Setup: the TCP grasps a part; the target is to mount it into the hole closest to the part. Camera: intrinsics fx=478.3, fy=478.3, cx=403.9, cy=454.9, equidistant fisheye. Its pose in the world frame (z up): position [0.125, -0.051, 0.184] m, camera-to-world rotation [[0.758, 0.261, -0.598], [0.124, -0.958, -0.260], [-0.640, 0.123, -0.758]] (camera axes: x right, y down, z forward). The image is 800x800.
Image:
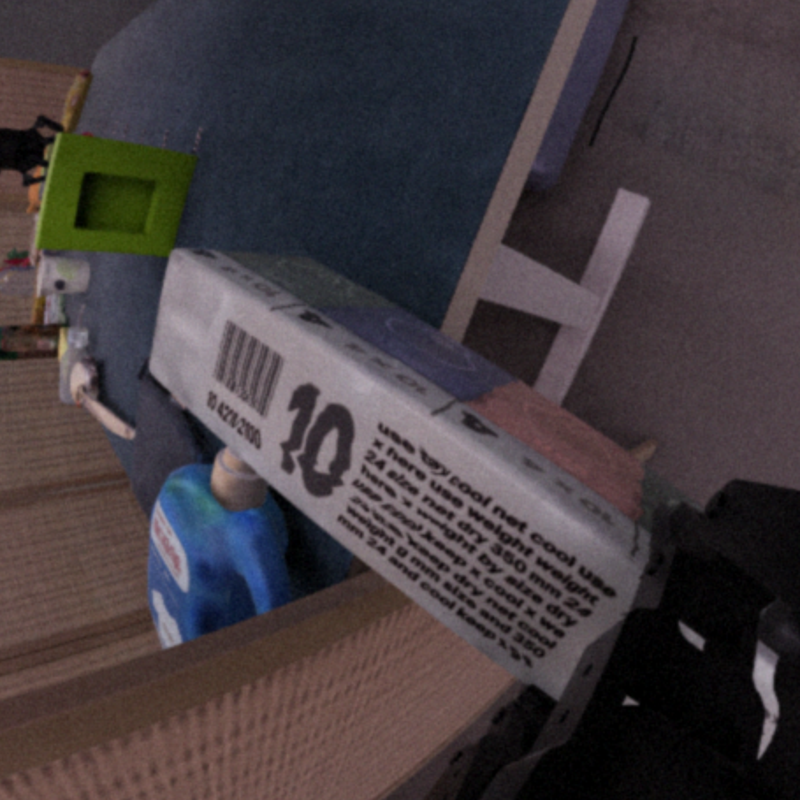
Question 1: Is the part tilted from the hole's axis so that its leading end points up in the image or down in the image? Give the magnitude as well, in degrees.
Up, 11°

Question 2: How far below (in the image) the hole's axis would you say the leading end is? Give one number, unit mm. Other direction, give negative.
0.8

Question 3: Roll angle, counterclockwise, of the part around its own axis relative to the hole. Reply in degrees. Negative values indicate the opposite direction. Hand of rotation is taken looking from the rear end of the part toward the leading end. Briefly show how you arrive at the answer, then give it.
Across its leading end, its midline runs from (214, 357) to (246, 250)
Matched to the hole, that would run from (213, 357) to (246, 250)
So it's rolled about 1° counterclockwise
Final answer: 1

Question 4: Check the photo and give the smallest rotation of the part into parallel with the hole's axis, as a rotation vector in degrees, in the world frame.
[-4, -12, 5]

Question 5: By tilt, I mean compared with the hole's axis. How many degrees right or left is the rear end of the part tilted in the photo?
9° right.

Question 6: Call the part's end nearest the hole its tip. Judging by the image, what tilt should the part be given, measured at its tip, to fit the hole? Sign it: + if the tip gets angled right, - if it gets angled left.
9°

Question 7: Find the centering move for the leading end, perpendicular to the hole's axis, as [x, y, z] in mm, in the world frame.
[3.0, 10.0, -18.1]

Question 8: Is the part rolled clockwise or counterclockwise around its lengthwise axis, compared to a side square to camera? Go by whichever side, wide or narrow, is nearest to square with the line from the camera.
Counterclockwise

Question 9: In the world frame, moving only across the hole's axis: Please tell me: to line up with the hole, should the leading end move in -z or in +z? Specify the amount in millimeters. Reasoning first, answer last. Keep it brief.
Move right ≈ 20.9 mm, along [0.14, 0.45, -0.88]
Move down in the image ≈ -0.8 mm, along [-0.26, -0.85, -0.47]
z: 20.9 × -0.88 + -0.8 × -0.47 = -18.0 mm
Final answer: -z, 18.0 mm

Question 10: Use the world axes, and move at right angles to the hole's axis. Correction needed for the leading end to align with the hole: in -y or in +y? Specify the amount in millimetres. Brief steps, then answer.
Move right ≈ 20.9 mm, along [0.14, 0.45, -0.88]
Move down in the image ≈ -0.8 mm, along [-0.26, -0.85, -0.47]
y: 20.9 × 0.45 + -0.8 × -0.85 = 10.1 mm
Final answer: +y, 10.1 mm
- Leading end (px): (228, 305)
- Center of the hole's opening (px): (117, 203)
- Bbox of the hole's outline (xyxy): [72, 170, 162, 235]
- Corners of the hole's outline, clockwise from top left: (84, 170), (162, 181), (148, 235), (72, 229)
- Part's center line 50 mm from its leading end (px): (313, 363)
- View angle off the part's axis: 47°
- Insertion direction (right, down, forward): [-0.69, -0.53, 0.50]
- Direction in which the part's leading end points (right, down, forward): [-0.78, -0.56, 0.27]
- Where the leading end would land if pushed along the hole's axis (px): (96, 213)
